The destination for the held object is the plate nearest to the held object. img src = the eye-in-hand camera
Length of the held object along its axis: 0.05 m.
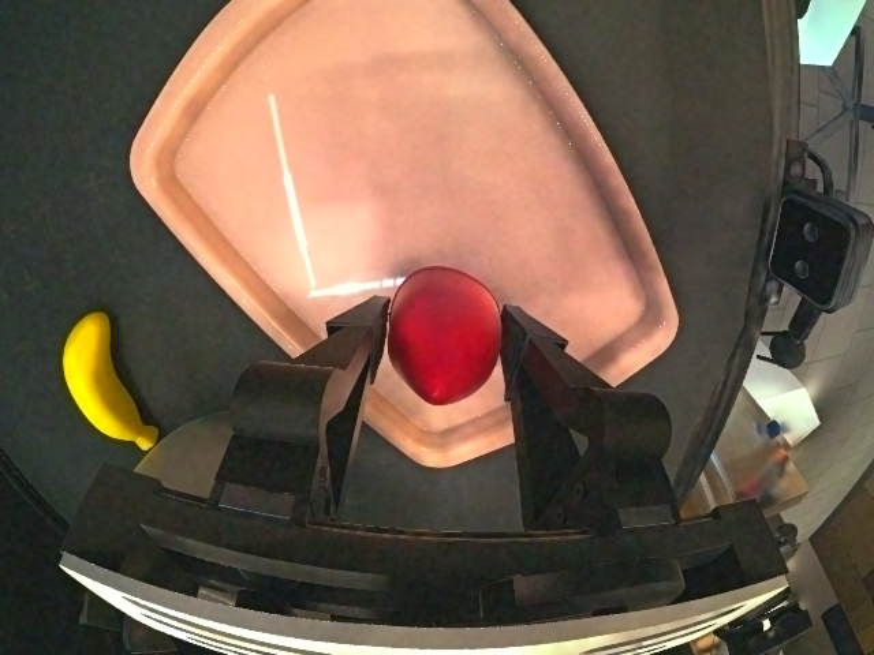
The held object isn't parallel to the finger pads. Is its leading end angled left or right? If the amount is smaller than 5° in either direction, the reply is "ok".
ok
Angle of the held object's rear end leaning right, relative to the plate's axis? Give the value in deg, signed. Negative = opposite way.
0
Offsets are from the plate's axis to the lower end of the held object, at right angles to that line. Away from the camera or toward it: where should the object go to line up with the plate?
Toward it
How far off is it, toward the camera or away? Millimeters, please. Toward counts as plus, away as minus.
-30.2 mm
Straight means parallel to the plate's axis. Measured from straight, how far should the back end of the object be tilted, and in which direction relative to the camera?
7°, away from the camera
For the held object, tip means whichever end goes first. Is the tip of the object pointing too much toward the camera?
No
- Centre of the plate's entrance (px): [420, 236]
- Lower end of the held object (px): [442, 319]
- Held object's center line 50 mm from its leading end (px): [446, 395]
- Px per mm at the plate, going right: 2.8
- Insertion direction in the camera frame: [0.00, -0.52, 0.85]
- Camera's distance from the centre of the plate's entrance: 14.3 cm
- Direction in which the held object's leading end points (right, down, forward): [-0.01, -0.42, 0.91]
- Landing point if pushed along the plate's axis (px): [442, 311]
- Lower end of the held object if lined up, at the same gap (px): [419, 242]
